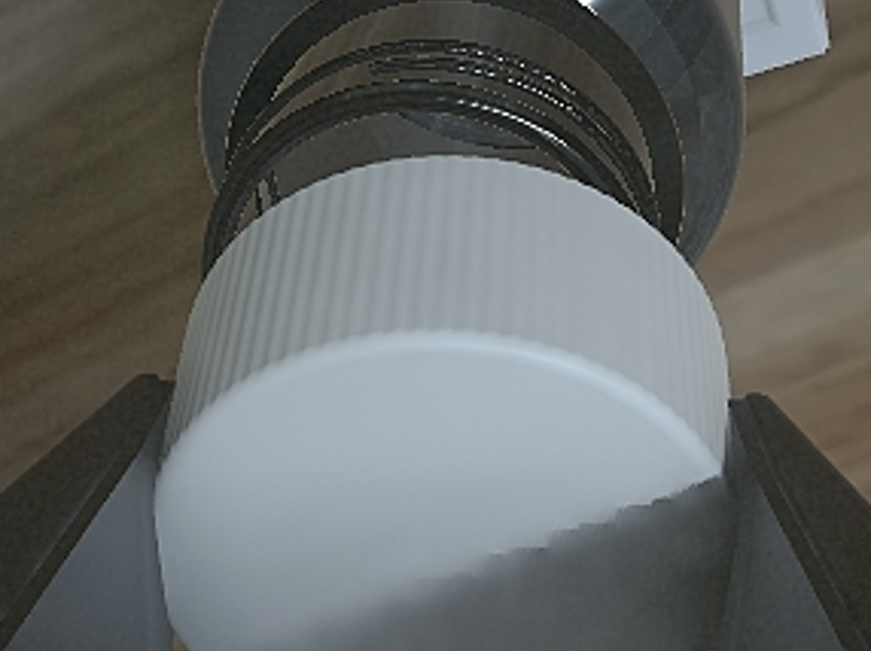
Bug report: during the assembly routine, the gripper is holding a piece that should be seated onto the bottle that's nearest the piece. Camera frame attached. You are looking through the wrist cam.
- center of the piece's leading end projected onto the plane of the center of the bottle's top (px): x=465, y=329
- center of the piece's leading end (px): x=453, y=386

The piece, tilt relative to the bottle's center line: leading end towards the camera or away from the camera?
towards

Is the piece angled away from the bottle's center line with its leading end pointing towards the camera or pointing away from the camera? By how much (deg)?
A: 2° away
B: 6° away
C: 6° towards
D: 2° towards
C
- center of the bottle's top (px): x=424, y=304
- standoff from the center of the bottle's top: 7.8 mm
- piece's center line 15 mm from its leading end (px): x=445, y=537

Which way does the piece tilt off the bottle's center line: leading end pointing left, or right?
left

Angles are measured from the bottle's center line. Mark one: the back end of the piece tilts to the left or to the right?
right
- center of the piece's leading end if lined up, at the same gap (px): x=411, y=361
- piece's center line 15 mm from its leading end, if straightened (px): x=427, y=515

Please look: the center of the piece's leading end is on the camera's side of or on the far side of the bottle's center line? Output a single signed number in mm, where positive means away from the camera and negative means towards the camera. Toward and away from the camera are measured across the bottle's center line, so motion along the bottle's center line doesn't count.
+1.3

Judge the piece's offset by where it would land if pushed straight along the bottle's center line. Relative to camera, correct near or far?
Near
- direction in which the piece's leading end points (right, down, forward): [0.04, -0.69, 0.72]
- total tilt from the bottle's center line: 8°
